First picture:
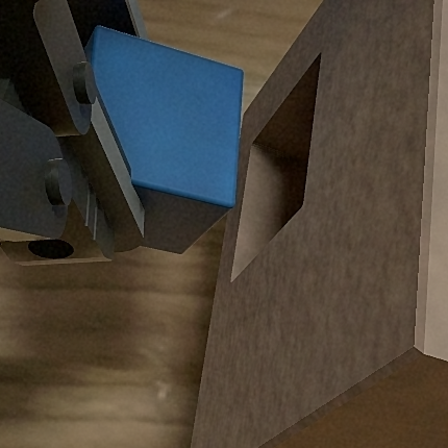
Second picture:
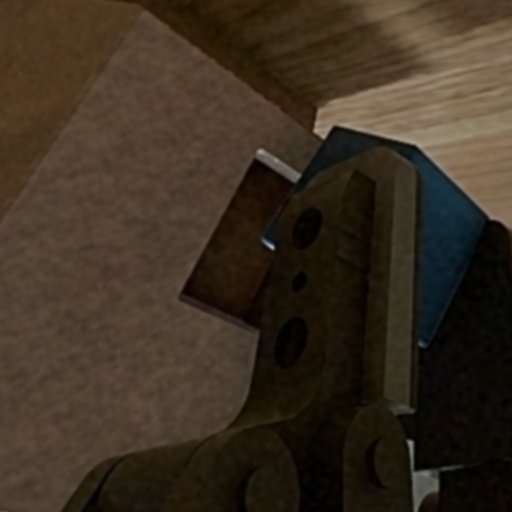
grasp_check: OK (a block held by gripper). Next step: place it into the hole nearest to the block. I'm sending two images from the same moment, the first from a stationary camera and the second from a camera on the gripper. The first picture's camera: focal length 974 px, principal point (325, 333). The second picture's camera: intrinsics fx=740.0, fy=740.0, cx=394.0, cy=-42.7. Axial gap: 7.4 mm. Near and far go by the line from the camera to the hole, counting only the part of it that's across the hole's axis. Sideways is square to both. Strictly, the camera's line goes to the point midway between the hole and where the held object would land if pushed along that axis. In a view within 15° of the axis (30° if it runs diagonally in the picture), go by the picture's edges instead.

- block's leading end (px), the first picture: (212, 166)
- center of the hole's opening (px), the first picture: (274, 171)
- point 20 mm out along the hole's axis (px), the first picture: (158, 129)
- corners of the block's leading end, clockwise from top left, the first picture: (245, 68), (236, 207), (182, 256), (192, 131)
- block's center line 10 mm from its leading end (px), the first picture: (157, 152)
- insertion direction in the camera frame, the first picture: [0.89, 0.27, 0.37]
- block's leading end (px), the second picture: (338, 212)
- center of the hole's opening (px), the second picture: (271, 248)
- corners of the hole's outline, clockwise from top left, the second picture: (259, 147), (349, 207), (283, 346), (176, 299)
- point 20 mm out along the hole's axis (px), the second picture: (339, 282)
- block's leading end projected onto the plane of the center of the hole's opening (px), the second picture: (314, 203)
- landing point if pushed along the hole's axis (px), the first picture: (251, 179)

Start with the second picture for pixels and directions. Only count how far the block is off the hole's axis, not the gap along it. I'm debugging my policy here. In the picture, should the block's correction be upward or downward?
Downward

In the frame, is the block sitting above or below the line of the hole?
Above

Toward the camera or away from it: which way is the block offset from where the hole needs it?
Away

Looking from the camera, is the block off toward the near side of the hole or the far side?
Far side

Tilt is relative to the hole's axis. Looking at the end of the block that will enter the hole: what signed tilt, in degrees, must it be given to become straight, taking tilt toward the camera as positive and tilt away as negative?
7°

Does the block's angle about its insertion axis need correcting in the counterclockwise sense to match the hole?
Yes.

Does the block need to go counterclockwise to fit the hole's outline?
Yes

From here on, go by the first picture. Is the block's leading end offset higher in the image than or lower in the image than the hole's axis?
lower

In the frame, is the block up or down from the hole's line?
It's down from the line in the frame.
